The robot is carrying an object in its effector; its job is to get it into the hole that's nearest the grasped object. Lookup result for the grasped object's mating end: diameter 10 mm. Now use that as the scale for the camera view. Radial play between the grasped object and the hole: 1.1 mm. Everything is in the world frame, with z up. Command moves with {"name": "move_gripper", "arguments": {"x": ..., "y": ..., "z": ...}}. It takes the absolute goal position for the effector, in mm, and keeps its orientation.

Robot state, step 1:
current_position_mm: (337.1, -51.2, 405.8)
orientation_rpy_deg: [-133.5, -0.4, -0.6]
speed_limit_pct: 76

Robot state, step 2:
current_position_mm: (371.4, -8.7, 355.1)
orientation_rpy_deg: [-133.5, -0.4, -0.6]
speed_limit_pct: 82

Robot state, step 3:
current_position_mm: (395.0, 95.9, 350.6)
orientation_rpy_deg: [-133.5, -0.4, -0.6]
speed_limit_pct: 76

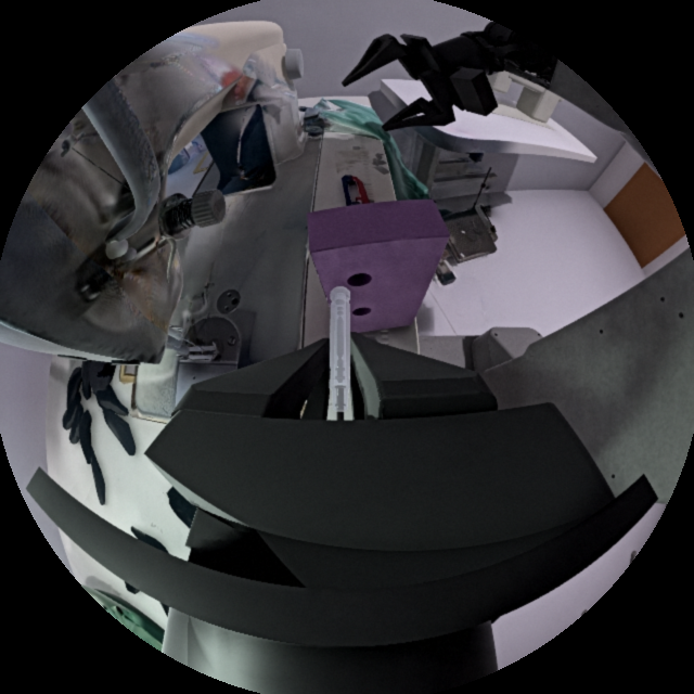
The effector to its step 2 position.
{"name": "move_gripper", "arguments": {"x": 371.4, "y": -8.7, "z": 355.1}}
